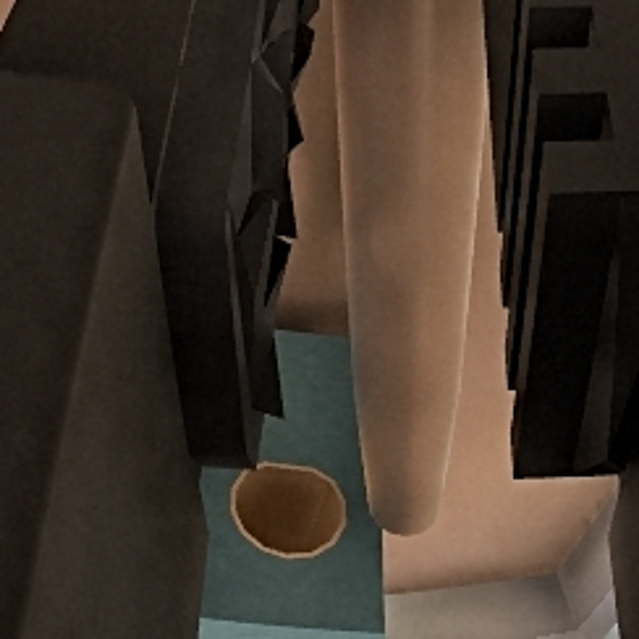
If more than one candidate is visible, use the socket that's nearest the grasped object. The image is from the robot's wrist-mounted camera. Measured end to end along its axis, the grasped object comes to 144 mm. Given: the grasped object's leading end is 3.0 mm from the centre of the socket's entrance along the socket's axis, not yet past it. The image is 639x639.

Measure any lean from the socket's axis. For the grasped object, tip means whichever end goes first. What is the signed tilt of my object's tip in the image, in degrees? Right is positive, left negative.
11°

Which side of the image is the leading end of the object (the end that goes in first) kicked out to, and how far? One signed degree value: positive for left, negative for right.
-11°

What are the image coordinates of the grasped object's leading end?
[404, 513]

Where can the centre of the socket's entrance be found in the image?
[287, 508]

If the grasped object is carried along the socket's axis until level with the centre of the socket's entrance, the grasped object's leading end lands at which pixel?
[397, 528]

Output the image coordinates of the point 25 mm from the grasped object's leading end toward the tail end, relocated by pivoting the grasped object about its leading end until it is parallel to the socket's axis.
[475, 362]
